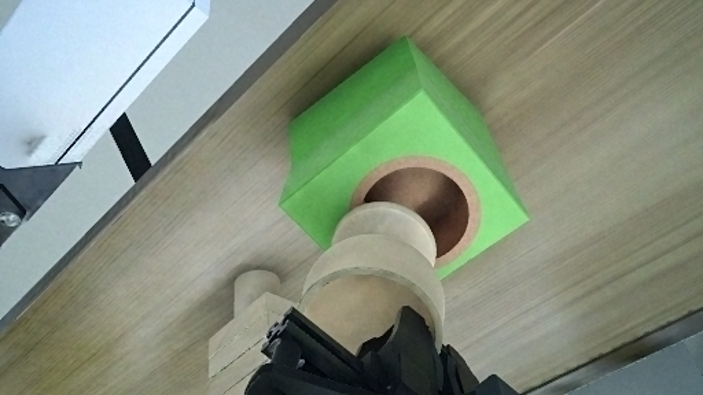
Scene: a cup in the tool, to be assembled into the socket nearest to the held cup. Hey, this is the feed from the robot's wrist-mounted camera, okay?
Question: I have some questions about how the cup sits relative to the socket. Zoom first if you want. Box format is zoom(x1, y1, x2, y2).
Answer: zoom(170, 65, 500, 395)
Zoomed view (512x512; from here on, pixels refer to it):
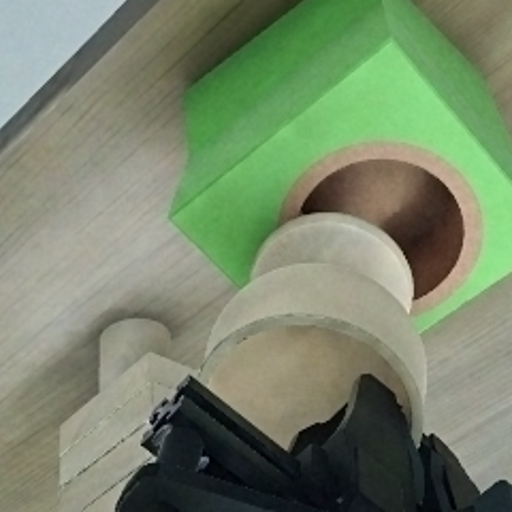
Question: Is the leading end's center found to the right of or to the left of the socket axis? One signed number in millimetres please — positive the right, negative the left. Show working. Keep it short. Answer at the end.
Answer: Leading end at (330, 286), socket at (379, 236)
Gap along the axis ≈ 4.3 mm
Pushed straight in, it lands at (330, 278)
Its miss has a component of 51.0 px to the left
Scale that way ≈ 3.88 px/mm
Offset = 51.0 / 3.88 = 13.1 mm
Final answer: -13.1
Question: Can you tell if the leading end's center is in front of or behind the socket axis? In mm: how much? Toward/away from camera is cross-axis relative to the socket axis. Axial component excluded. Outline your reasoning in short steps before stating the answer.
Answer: Leading end at (330, 286), socket at (379, 236)
Gap along the axis ≈ 4.3 mm
Pushed straight in, it lands at (330, 278)
Its miss has a component of 38.9 px away from the viewer
Scale that way ≈ 3.38 px/mm
Offset = 38.9 / 3.38 = 11.5 mm
Final answer: 11.5 mm behind
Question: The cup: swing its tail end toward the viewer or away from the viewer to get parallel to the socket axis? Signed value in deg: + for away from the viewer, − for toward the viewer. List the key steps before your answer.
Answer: If it were straight, the cup would be seen about 31° from end-on
It's seen about 28° from end-on
Its tail end leans 31 - 28 = 3° toward the viewer, so its leading end points away from the viewer
Final answer: 3
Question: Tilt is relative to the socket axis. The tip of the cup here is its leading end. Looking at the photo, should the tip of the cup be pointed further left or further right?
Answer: It should be pointed further left.
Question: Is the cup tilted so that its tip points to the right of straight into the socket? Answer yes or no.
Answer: yes
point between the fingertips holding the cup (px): (380, 439)
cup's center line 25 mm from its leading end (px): (321, 335)
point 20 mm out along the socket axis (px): (383, 275)
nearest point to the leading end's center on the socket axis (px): (380, 244)
